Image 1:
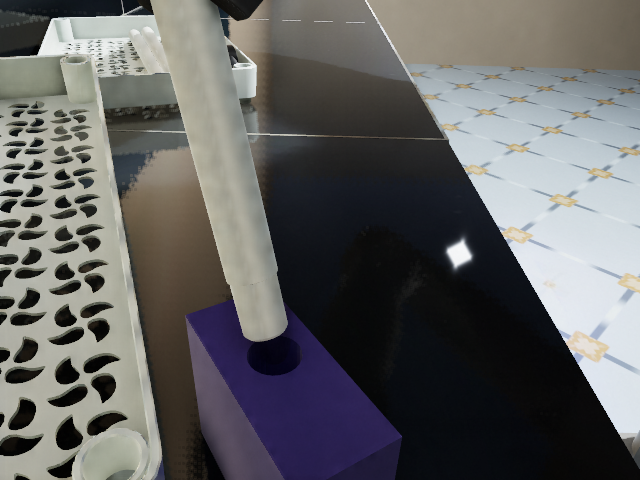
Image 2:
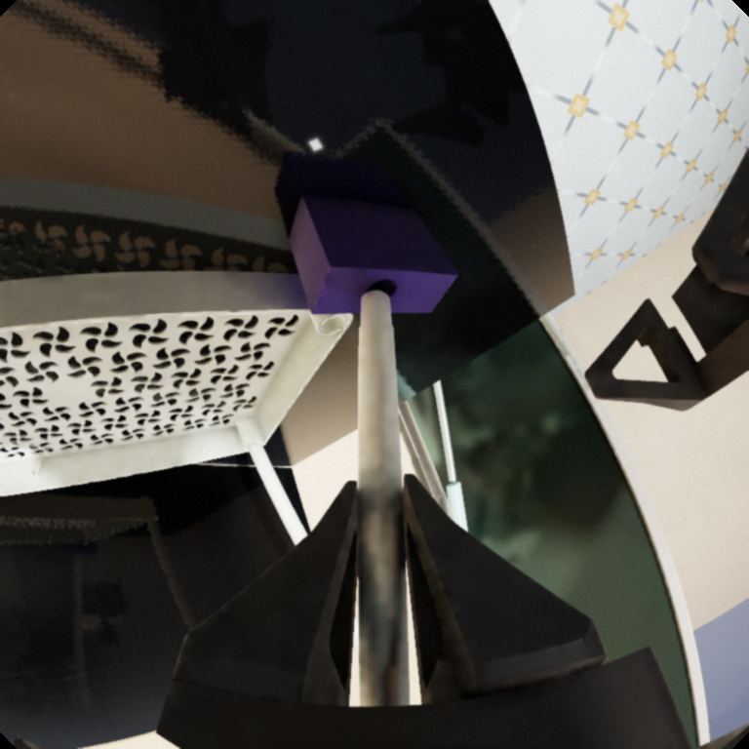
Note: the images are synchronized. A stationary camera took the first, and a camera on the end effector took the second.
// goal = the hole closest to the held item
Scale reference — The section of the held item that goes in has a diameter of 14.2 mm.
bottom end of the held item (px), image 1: (266, 331)
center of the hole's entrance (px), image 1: (274, 354)
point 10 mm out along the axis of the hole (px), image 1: (274, 327)
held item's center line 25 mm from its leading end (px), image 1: (245, 248)
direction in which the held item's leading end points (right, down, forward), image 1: [0.19, 0.94, 0.30]
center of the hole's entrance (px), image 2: (381, 291)
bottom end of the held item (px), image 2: (375, 299)
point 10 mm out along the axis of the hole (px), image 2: (388, 307)
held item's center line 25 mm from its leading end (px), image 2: (376, 344)
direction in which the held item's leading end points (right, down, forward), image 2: [-0.02, -0.86, 0.52]
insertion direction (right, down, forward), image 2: [-0.33, -0.84, 0.43]
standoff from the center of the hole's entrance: 0.005 m
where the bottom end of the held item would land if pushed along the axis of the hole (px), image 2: (371, 291)
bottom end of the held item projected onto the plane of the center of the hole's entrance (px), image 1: (266, 344)
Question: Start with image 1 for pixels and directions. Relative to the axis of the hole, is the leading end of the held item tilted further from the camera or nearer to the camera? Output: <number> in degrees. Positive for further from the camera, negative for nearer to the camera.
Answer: -15.5
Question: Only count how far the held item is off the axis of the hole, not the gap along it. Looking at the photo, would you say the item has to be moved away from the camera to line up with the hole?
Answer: No
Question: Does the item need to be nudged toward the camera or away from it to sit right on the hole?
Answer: Toward it
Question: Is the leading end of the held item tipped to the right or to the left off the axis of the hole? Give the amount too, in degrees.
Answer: 11.1° right
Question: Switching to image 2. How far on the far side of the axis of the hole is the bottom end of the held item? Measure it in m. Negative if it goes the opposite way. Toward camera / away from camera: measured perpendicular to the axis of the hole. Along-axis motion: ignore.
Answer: -0.003
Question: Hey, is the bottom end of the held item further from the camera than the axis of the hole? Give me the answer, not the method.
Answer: no
